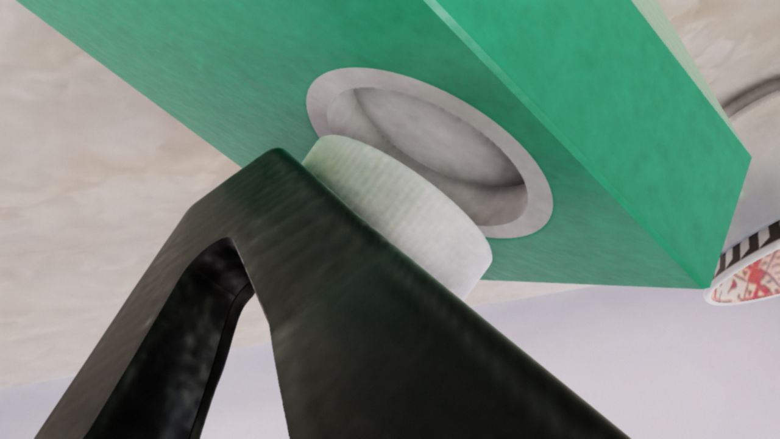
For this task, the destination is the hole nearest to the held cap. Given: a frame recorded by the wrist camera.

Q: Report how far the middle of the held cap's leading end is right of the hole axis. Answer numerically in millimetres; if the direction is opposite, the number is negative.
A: 0.2

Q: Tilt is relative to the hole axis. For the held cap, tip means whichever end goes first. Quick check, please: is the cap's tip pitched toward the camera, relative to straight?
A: Yes

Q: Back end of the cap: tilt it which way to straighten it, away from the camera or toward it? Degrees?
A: Toward the camera, 6°

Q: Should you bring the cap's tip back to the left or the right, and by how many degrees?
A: The left, 7°

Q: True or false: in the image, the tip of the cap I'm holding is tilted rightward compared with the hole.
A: True

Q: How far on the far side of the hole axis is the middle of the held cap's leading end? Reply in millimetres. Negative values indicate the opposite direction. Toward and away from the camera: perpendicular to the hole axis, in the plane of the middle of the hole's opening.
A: -0.6

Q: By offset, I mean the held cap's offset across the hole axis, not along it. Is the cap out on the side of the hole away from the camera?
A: No

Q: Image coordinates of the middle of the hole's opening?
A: (423,163)

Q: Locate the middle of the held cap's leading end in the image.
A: (403,203)

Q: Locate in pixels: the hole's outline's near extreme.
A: (451,112)

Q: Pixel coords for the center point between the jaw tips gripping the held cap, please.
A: (316,259)

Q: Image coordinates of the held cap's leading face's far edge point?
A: (392,225)

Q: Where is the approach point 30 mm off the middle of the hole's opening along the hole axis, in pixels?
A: (307,374)

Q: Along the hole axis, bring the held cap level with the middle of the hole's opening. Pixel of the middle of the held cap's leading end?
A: (425,162)
